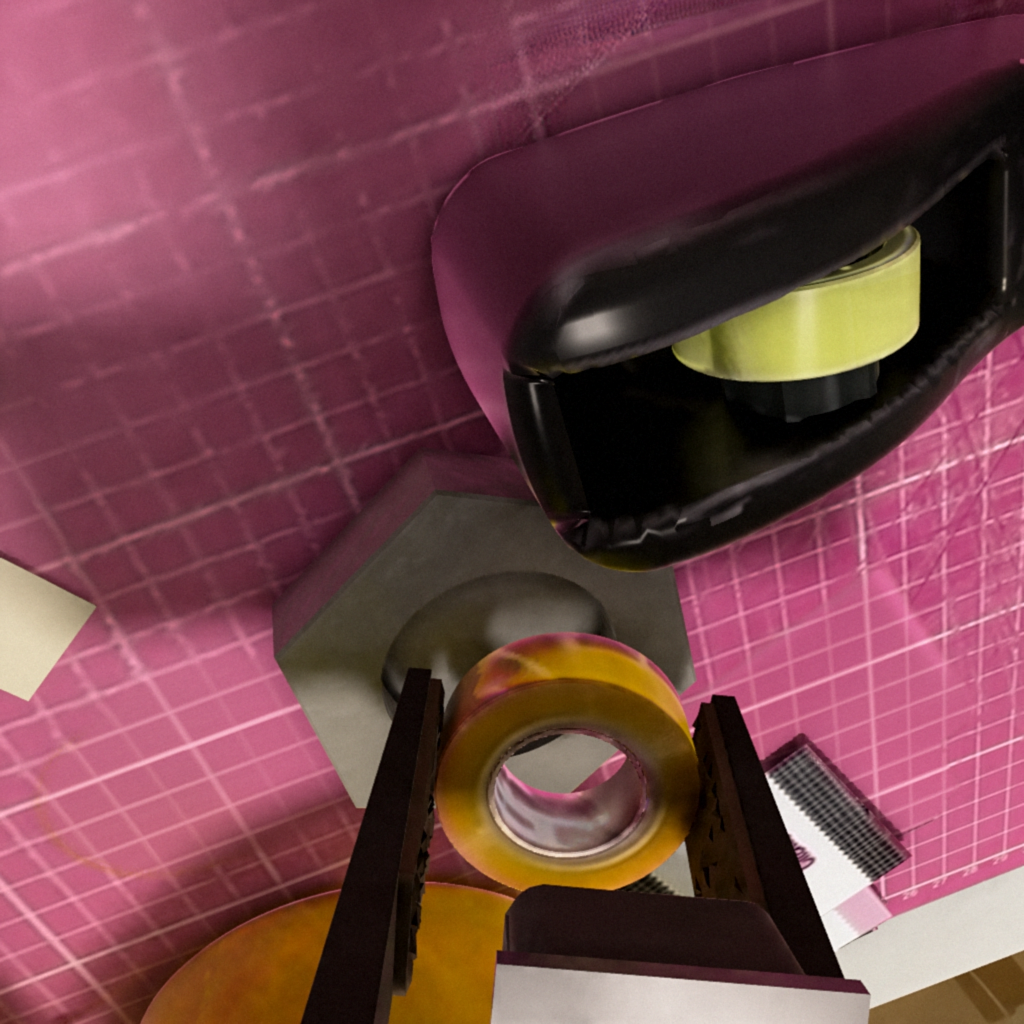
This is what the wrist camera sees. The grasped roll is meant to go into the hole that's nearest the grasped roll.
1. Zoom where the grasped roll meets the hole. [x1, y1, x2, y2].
[320, 420, 860, 960]
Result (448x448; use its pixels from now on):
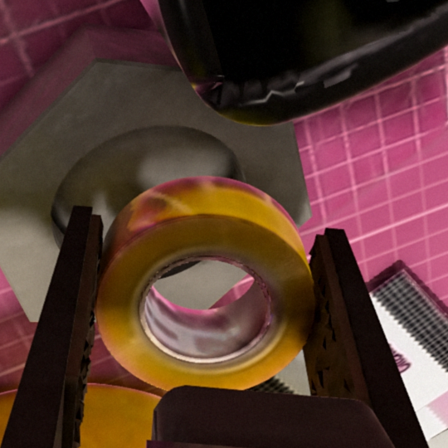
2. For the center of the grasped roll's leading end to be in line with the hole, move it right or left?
Left
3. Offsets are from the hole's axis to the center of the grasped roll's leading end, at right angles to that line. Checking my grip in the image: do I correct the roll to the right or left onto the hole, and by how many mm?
Left, 6.6 mm
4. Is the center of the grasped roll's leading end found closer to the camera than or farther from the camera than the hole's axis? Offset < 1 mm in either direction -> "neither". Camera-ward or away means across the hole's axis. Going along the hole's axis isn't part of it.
Farther
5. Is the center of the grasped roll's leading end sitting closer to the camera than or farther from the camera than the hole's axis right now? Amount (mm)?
Farther, 4.3 mm
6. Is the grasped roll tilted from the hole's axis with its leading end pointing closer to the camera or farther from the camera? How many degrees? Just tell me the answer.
Farther, 12°
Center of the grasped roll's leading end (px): (202, 264)
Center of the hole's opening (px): (150, 208)
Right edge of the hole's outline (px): (244, 173)
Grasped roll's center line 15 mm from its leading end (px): (205, 308)
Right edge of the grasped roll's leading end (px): (301, 238)
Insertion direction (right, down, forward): [-0.23, -0.50, 0.83]
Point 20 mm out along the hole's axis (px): (171, 268)
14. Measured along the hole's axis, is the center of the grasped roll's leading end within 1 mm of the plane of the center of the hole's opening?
No
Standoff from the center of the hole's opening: 18.1 mm
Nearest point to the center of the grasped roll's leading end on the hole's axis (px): (169, 262)
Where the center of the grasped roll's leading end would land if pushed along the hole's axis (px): (181, 211)
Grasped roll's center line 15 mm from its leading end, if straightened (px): (222, 315)
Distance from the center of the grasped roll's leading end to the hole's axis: 7.8 mm
